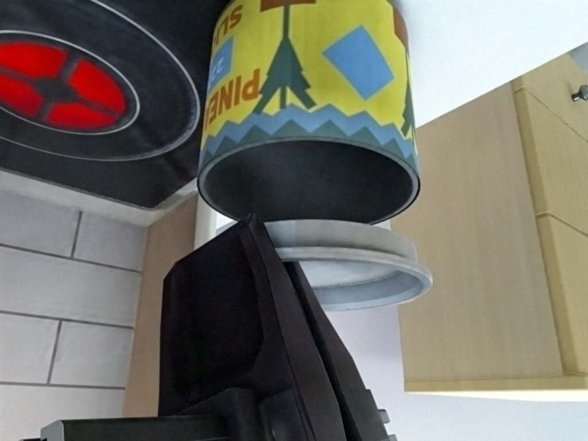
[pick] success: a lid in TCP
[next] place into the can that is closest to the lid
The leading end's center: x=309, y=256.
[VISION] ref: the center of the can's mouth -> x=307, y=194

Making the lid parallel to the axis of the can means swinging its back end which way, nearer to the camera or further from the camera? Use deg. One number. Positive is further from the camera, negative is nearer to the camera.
-1

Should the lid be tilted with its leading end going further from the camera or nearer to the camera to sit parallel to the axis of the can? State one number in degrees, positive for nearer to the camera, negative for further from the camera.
-1

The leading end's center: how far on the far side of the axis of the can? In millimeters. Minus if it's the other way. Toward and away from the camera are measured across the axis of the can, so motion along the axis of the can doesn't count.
2.8

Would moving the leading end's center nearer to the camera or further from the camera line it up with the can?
Nearer

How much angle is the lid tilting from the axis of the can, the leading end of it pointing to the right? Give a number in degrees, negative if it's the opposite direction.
-1

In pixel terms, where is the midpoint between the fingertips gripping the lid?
x=233, y=251

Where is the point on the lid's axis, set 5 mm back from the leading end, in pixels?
x=309, y=273

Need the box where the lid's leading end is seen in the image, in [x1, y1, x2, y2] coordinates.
[204, 218, 416, 280]

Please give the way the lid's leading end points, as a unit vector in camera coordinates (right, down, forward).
[0.01, -0.93, 0.36]

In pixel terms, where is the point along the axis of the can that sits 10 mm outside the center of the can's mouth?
x=307, y=227

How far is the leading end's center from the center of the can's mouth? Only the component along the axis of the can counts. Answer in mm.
17.6 mm

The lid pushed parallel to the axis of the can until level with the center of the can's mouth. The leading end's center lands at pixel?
x=310, y=199

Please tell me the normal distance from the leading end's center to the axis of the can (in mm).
2.9
